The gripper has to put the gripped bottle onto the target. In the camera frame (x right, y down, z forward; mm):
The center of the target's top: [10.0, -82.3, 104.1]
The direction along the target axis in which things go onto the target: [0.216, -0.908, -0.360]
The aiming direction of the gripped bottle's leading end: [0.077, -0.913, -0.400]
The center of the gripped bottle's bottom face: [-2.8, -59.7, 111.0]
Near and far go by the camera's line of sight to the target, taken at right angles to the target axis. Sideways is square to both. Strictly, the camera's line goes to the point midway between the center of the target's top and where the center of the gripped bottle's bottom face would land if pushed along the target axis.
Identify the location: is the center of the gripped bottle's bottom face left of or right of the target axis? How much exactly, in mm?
Left, 8 mm

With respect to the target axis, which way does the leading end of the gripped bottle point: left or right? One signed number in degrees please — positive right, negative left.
-8

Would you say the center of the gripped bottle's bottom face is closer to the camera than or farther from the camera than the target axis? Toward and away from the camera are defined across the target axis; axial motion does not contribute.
Closer

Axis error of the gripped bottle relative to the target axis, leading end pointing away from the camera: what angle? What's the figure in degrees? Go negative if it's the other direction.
-2
